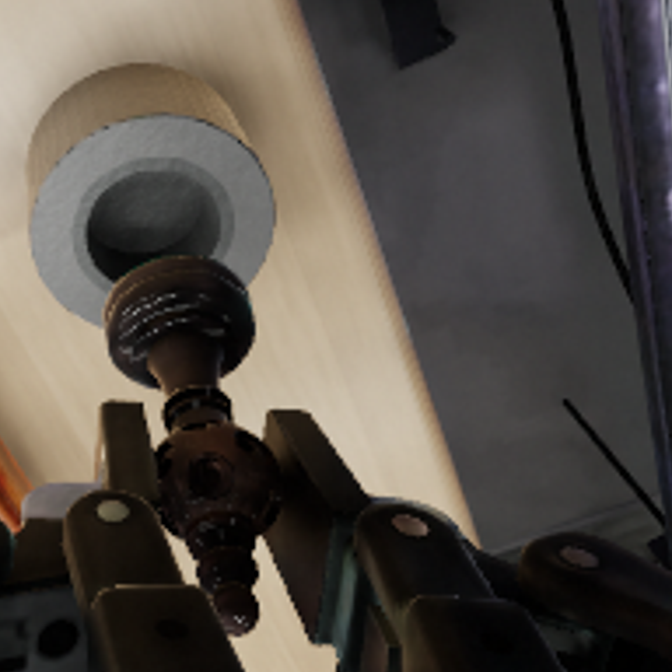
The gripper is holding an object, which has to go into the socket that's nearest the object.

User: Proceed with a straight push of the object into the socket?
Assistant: Not yet. Swing the object's rear end 3° to the right and 9° nearer to the camera, pivoting on its leading end. Move the object 2 mm further from the camera. Then push it straight in.
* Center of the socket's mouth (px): [152, 232]
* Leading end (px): [175, 309]
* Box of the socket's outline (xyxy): [85, 170, 220, 291]
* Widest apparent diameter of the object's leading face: 147 px
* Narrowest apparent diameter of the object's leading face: 108 px
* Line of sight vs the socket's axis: 28°
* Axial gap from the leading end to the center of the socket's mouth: 36 mm
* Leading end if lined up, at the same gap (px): [177, 318]
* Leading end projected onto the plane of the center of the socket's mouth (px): [150, 224]
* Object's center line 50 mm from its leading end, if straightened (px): [226, 483]
